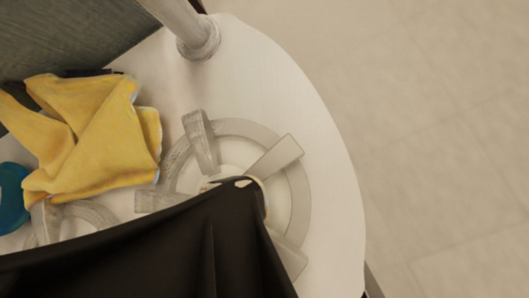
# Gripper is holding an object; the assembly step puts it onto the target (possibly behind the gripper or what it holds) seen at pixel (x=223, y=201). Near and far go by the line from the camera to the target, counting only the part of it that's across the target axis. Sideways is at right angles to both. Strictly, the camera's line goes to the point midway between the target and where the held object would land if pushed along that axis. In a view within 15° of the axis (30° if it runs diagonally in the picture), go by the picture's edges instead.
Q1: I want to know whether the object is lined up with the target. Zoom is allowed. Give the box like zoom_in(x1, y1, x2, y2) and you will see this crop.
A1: zoom_in(150, 50, 380, 280)
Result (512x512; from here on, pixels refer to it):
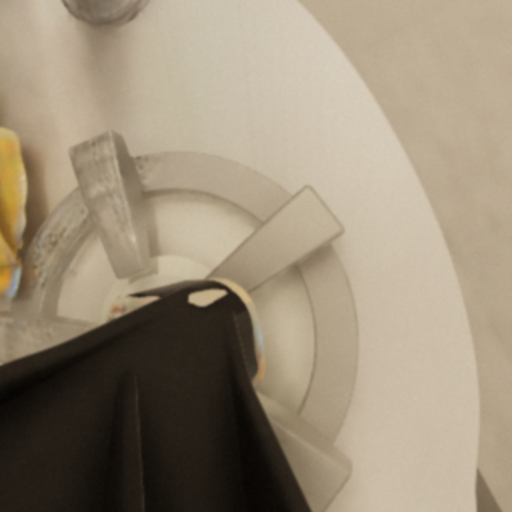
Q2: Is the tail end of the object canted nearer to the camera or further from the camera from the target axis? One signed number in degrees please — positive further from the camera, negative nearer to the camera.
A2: +28
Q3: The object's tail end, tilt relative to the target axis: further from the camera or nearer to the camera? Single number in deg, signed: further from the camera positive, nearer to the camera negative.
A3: +28
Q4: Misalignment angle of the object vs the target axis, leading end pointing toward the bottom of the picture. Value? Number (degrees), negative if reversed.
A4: 0
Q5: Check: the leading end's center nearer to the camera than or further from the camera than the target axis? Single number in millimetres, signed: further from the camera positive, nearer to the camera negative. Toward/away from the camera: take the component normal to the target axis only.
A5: -29.2
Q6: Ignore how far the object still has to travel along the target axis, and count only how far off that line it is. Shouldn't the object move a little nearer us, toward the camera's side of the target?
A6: No
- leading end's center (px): (223, 332)
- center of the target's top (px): (162, 337)
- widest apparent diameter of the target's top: 129 px
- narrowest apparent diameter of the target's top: 116 px
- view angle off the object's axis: 47 degrees
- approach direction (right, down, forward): [0.22, 0.06, 0.97]
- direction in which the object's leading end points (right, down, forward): [0.60, -0.16, 0.78]
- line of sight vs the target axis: 26 degrees
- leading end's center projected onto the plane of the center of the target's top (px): (245, 318)
